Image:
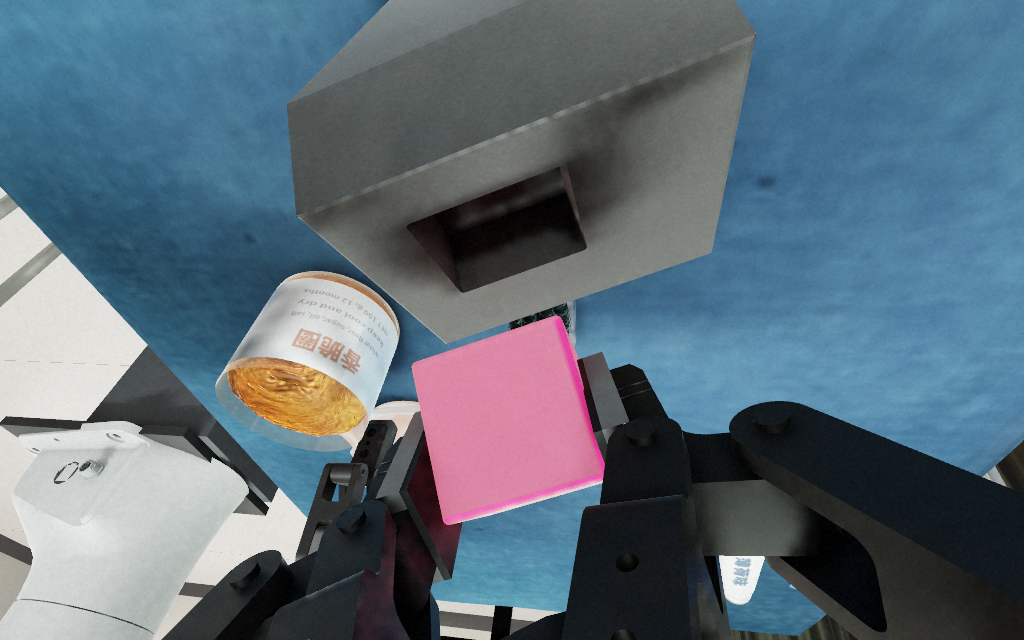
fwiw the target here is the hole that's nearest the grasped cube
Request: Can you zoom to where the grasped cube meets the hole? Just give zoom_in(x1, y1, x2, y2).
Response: zoom_in(210, 110, 740, 640)
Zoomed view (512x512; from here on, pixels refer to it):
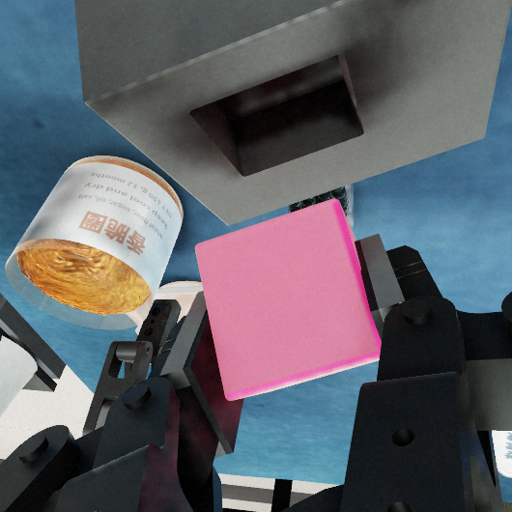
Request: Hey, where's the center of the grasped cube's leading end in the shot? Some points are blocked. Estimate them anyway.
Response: (281, 237)
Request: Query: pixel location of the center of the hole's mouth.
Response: (286, 124)
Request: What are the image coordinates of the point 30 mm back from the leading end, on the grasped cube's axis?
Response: (312, 351)
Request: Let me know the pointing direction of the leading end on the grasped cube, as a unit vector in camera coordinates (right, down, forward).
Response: [-0.26, -0.90, 0.34]
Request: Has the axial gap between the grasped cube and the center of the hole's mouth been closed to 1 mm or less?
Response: No
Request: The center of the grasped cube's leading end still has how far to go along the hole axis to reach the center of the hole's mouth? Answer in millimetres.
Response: 29 mm
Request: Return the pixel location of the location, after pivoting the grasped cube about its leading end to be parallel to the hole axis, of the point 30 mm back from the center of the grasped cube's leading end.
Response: (311, 351)
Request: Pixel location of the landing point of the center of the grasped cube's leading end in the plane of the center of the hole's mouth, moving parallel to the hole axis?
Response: (258, 147)
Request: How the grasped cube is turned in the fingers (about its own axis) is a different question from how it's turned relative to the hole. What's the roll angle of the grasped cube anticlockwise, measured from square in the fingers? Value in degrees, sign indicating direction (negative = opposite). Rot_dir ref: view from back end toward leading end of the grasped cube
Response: -1
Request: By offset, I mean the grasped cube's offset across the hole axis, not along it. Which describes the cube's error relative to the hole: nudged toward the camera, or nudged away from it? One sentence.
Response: It's nudged away from the camera.
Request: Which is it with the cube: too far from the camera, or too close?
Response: Too far from the camera, 8 mm.
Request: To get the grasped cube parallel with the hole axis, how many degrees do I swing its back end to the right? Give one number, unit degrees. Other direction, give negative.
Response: -1
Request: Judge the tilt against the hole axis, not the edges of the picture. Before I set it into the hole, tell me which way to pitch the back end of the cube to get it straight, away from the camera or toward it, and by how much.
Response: Toward the camera by 4°
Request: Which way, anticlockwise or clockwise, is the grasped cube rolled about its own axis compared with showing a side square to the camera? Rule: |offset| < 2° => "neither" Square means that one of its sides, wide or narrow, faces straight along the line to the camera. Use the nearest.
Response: Anticlockwise
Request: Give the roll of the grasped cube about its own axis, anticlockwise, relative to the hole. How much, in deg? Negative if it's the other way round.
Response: -1
